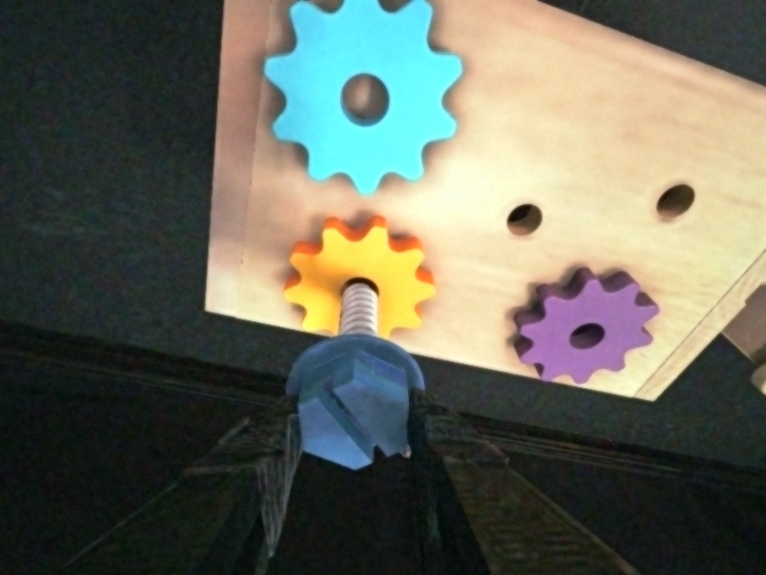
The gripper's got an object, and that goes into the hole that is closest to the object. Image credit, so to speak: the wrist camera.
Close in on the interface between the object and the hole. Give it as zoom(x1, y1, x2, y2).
zoom(240, 220, 420, 400)
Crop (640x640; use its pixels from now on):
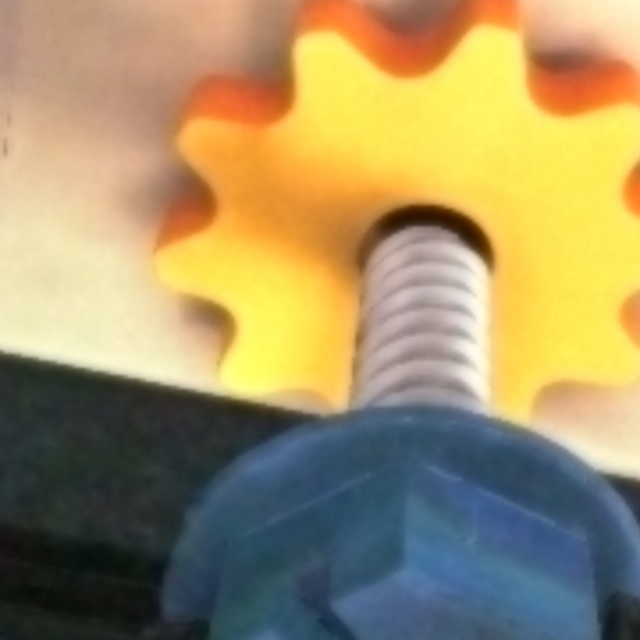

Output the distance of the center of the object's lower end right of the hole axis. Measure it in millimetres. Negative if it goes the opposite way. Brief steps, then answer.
Leading end at (420, 273), hole at (425, 261)
Gap along the axis ≈ 2.2 mm
Pushed straight in, it lands at (421, 260)
Its miss has a component of 4.8 px left
Scale that way ≈ 10.12 px/mm
Offset = 4.8 / 10.12 = 0.5 mm
Answer: -0.5

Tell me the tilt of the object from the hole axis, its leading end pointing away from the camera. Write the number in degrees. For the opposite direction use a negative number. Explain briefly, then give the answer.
If it were straight, the object would be seen about 35° from end-on
It's seen about 30° from end-on
Its tail end leans 35 - 30 = 5° towards the camera, so its leading end points away from the camera
Answer: 5

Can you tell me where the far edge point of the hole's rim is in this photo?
(423, 316)

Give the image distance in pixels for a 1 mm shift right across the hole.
10.1

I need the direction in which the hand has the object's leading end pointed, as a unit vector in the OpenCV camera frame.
[-0.03, -0.48, 0.88]
